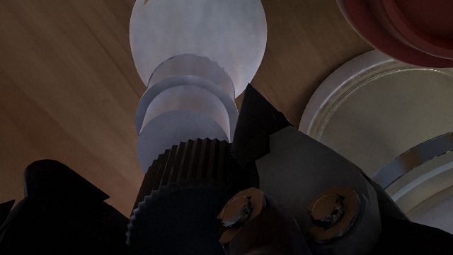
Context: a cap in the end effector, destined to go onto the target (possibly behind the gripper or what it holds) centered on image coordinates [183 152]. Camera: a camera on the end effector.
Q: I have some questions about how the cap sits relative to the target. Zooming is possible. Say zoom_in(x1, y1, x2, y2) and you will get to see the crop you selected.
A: zoom_in(90, 5, 340, 255)
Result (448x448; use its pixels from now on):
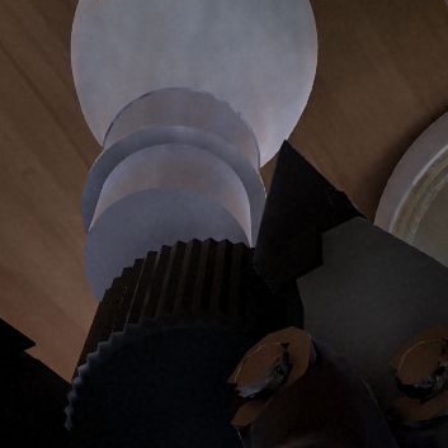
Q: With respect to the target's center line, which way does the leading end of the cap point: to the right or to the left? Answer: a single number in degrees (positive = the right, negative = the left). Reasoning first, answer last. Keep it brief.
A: Leading end at (211, 344)
10 mm back along its center line: (205, 387)
If it were straight, that would be at (209, 390)
The difference has a component of 3.9 px to the left
At about 8.16 px/mm, that's 3.9 / 8.16 = 0.5 mm
Its tail end leans asin(0.5 / 10) = 3° that way, so its leading end points to the right
So: 3
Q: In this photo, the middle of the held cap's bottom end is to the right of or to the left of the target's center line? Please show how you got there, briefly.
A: Leading end at (211, 344), target at (168, 264)
Gap along the axis ≈ 20.9 mm
Pushed straight on, it lands at (213, 266)
Its miss has a component of 45.5 px to the right
Scale that way ≈ 6.51 px/mm
Offset = 45.5 / 6.51 = 7.0 mm
So: Right
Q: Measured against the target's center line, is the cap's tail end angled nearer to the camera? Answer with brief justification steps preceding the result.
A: Leading end at (211, 344)
10 mm back along its center line: (205, 387)
If it were straight, that would be at (209, 390)
The difference has a component of 2.6 px nearer to the camera
At about 6.62 px/mm, that's 2.6 / 6.62 = 0.4 mm
Its tail end leans asin(0.4 / 10) = 2° that way, so its leading end points further from the camera
So: Yes
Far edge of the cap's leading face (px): (201, 439)
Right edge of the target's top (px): (252, 270)
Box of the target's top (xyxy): [82, 187, 252, 335]
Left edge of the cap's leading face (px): (93, 332)
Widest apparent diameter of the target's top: 171 px
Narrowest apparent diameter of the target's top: 147 px
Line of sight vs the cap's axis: 32°
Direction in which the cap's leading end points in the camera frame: [0.03, -0.40, 0.91]
